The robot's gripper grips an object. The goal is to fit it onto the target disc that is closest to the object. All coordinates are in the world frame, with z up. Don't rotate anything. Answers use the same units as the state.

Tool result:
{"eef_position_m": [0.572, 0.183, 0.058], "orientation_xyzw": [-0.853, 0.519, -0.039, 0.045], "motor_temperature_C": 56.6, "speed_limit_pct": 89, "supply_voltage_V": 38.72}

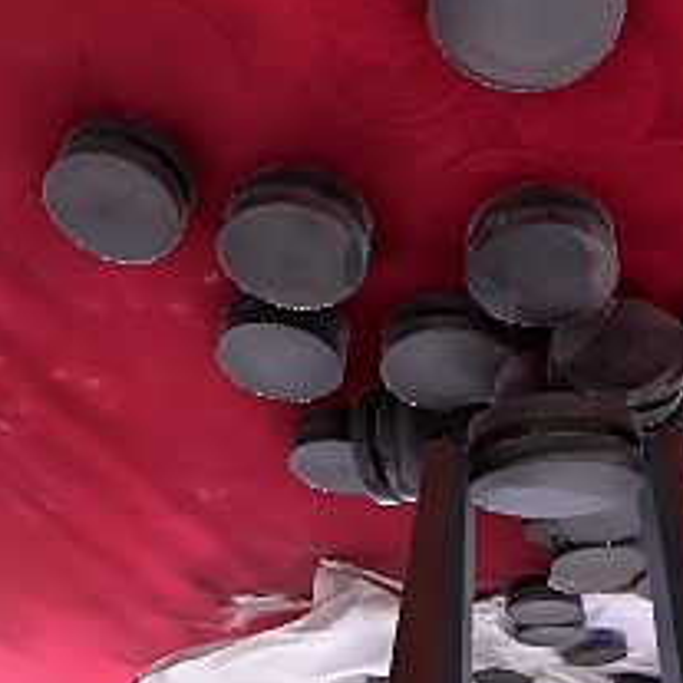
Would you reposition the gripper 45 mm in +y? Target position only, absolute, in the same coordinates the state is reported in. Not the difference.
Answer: [0.572, 0.228, 0.058]

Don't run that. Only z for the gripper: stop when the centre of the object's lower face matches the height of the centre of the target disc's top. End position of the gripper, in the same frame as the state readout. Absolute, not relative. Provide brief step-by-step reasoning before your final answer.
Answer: Now at [0.572, 0.183, 0.058]
Move by [0.000, 0.000, -0.035]
x: 0.572 + 0.000 = 0.572
y: 0.183 + 0.000 = 0.183
z: 0.058 - 0.035 = 0.023
Answer: [0.572, 0.183, 0.023]
